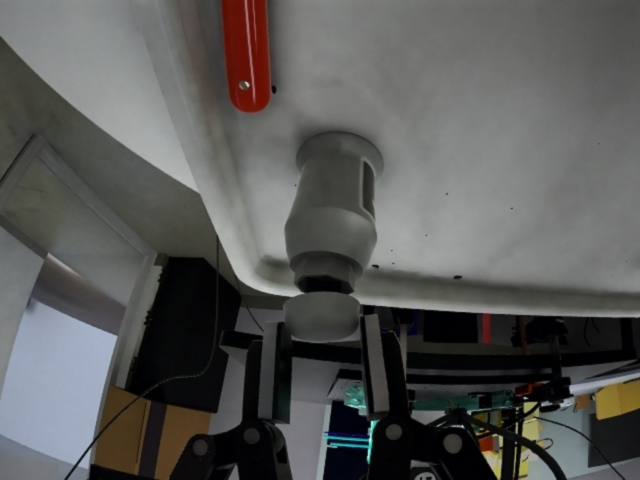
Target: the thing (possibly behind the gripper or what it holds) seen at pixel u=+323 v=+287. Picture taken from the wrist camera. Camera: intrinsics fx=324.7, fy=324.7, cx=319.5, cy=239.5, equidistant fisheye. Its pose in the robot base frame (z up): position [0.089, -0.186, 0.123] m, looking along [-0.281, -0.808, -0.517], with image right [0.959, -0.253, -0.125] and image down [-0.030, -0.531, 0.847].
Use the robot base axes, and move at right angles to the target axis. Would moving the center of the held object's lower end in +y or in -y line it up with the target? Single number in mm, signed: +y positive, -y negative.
1.5
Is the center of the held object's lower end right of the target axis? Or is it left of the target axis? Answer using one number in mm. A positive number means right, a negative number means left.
0.2
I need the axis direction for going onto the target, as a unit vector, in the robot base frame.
[0.00, 0.00, -1.00]
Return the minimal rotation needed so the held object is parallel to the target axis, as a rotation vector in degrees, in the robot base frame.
[1, -9, 0]
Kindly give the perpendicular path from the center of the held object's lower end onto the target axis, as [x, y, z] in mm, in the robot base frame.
[0.2, 1.5, 0.0]
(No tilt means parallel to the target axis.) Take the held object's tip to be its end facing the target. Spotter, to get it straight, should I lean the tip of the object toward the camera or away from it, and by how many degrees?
Toward the camera, 3°
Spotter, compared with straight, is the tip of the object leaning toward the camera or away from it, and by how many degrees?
Away from the camera, 3°
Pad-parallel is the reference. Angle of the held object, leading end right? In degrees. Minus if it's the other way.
0
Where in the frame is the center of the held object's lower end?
[321, 308]
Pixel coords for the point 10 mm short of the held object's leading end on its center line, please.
[322, 332]
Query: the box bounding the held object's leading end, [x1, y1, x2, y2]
[283, 291, 360, 321]
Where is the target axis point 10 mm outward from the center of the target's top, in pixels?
[320, 311]
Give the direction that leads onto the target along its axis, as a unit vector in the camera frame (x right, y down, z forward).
[0.12, -0.85, 0.52]
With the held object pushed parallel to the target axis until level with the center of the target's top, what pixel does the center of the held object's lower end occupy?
[324, 288]
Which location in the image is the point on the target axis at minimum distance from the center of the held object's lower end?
[321, 306]
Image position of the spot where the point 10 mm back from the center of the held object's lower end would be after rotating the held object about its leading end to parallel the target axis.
[318, 332]
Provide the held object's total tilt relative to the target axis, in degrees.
9°
